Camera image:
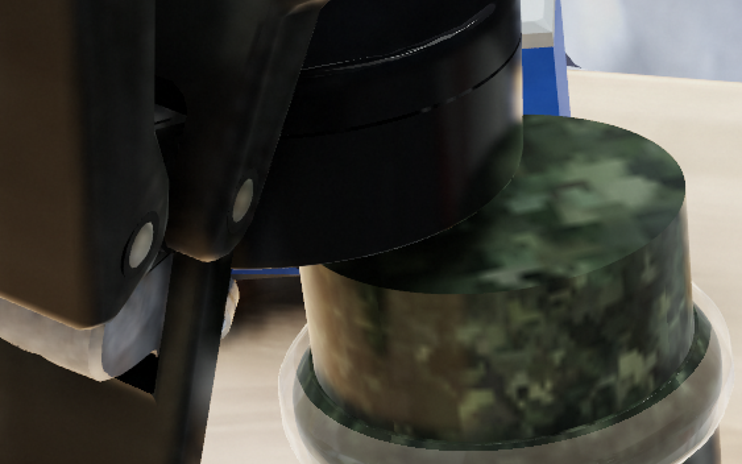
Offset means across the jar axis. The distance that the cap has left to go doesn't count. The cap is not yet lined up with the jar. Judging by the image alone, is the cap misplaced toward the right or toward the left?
Toward the left

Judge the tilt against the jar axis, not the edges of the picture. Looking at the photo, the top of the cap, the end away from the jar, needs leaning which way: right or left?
left

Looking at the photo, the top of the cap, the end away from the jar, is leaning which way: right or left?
right

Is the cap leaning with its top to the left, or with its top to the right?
Top to the right
